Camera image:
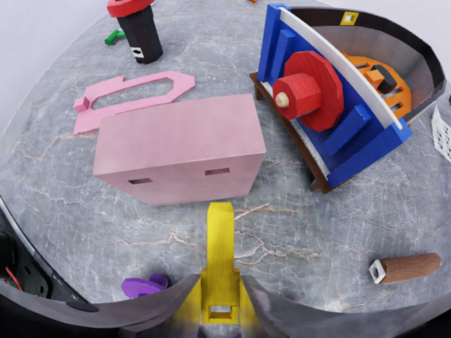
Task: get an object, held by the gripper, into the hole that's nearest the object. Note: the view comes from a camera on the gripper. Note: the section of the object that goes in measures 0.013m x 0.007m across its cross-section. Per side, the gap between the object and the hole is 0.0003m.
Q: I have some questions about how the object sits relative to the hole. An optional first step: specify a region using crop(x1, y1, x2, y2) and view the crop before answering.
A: crop(130, 150, 300, 320)
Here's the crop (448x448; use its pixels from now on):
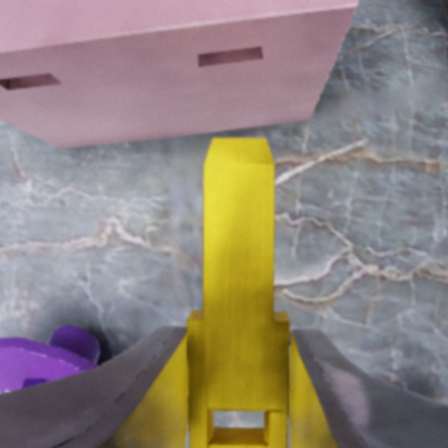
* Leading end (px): x=239, y=138
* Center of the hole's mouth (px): x=229, y=56
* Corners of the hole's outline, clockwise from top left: x=194, y=54, x=262, y=46, x=262, y=58, x=198, y=66
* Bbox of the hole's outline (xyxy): [194, 46, 262, 66]
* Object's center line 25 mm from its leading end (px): x=238, y=269
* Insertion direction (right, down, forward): [-0.13, -0.93, 0.34]
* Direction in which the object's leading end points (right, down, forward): [0.01, -0.98, 0.22]
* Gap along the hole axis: 18 mm
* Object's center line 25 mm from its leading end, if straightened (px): x=256, y=270
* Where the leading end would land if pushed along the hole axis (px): x=228, y=50
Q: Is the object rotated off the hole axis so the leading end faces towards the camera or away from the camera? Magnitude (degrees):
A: 7.6° towards
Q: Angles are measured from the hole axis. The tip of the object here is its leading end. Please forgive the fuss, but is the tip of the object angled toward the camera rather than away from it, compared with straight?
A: Yes
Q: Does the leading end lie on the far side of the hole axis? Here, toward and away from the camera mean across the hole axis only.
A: No
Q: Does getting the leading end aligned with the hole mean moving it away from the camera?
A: Yes
